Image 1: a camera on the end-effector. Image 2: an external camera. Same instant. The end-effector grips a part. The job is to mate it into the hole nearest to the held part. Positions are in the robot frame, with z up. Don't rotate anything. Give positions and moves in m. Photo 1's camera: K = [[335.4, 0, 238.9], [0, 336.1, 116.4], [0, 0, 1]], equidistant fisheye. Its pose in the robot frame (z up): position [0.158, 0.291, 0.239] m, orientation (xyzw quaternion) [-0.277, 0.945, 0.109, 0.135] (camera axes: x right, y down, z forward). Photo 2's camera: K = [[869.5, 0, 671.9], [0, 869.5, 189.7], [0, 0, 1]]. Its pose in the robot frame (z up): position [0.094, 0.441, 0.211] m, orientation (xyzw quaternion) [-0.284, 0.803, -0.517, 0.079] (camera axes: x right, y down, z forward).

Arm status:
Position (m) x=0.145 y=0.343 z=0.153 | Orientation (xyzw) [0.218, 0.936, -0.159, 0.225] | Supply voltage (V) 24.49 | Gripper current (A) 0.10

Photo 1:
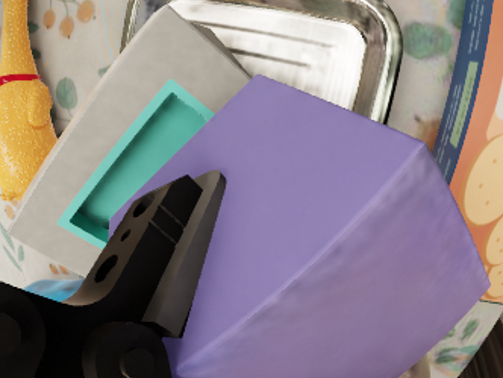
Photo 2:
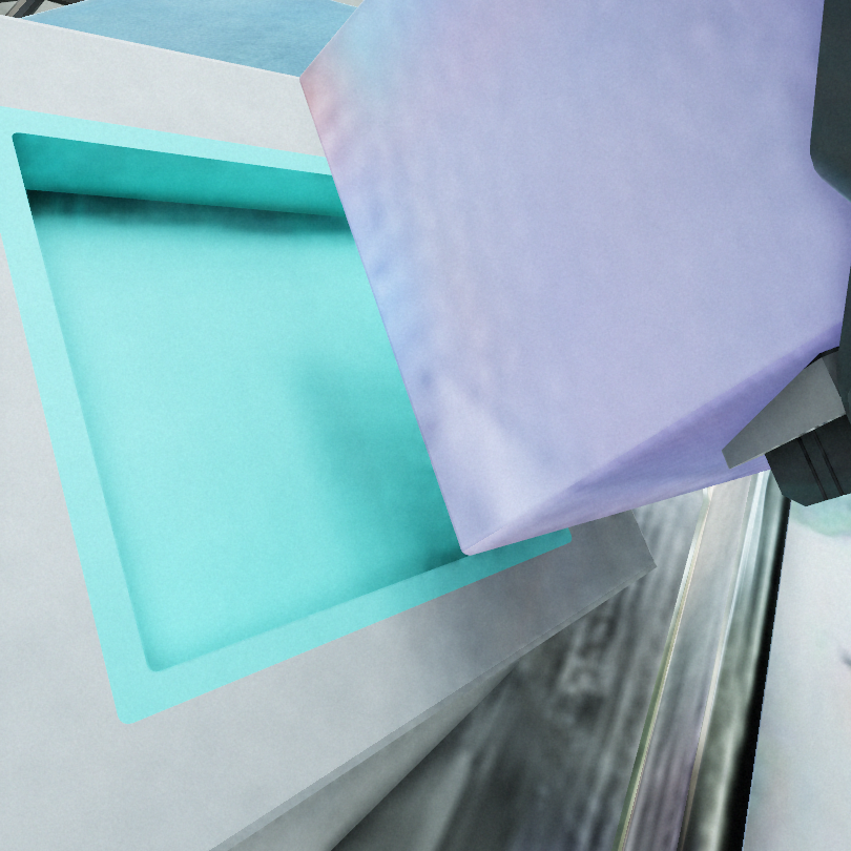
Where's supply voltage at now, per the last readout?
24.49 V
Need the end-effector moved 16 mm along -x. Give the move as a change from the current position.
x=-0.016 y=0.000 z=0.000
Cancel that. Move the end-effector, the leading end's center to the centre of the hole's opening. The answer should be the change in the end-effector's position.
x=0.025 y=0.025 z=-0.013
